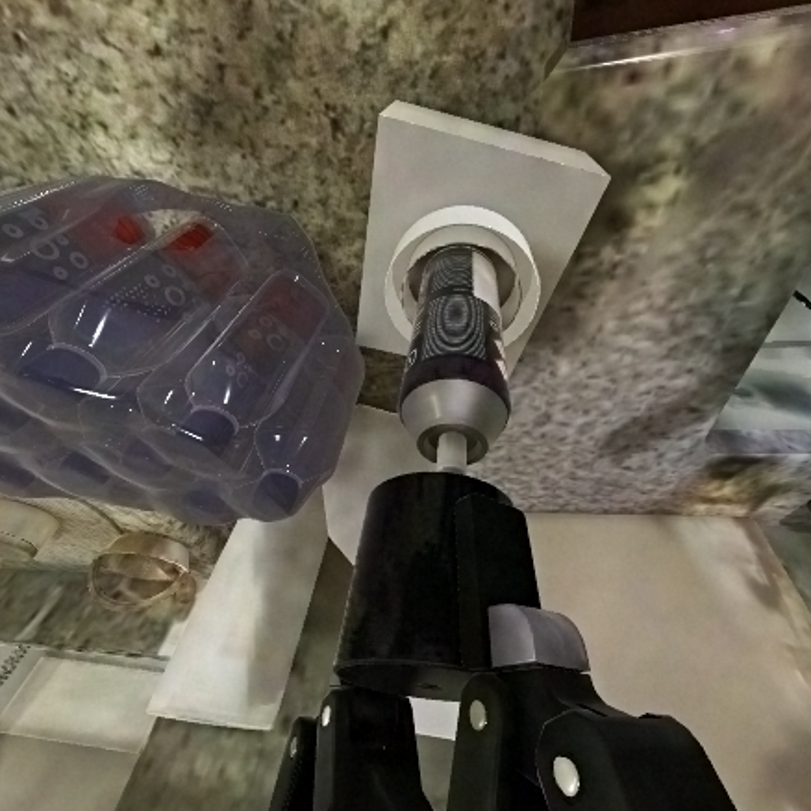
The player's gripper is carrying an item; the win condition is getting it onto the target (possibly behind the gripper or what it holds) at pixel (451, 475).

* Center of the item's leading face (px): [440, 512]
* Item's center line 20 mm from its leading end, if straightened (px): [436, 573]
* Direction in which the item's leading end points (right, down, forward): [0.09, -0.67, 0.74]
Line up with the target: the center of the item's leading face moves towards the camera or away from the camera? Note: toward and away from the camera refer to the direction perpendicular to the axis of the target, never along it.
Away
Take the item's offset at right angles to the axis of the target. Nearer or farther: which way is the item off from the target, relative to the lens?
Nearer
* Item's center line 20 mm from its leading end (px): [436, 573]
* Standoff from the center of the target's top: 17.1 mm
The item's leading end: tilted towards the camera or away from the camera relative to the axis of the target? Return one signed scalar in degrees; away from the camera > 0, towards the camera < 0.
0
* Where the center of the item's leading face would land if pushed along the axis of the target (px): [442, 471]
